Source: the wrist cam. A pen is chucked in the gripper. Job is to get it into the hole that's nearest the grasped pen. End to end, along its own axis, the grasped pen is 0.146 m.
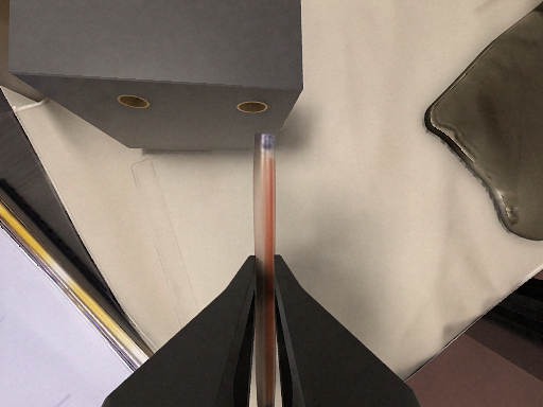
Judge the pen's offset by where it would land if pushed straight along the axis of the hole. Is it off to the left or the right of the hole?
right
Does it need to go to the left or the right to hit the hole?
left
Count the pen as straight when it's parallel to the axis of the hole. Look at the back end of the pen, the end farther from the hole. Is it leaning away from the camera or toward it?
Away
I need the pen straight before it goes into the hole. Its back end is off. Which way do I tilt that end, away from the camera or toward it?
Toward the camera.
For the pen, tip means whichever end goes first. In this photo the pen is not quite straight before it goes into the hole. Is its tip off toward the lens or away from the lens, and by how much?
Toward the lens, 5°
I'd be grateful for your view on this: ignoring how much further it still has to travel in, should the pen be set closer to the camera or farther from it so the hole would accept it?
closer
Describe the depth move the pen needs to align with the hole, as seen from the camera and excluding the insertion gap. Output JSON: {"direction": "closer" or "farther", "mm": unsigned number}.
{"direction": "closer", "mm": 4.4}
